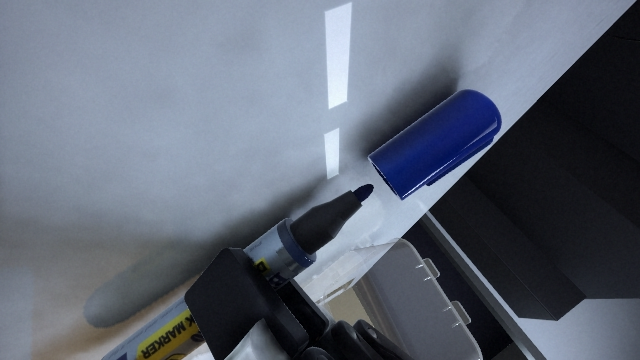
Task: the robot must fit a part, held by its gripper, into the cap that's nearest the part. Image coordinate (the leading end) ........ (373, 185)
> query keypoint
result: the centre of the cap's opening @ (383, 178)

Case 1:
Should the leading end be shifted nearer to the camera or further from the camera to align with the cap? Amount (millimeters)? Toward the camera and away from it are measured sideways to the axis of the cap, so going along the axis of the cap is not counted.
Unclear from this view: probably between 6.0 mm nearer and 16.0 mm further. A closer look or another angle would help.
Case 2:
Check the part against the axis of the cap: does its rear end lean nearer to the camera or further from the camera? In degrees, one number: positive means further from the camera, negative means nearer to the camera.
-5
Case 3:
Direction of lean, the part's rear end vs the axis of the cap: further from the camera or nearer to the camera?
nearer
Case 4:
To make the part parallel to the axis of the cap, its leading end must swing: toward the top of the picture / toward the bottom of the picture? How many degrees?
down, 1°
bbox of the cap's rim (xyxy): [371, 161, 397, 195]
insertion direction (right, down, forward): [0.79, -0.59, -0.16]
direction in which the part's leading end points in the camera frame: [0.79, -0.61, -0.08]
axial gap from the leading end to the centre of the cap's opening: 3.9 mm
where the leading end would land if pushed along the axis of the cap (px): (383, 178)
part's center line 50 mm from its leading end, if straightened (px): (262, 264)
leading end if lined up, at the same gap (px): (373, 185)
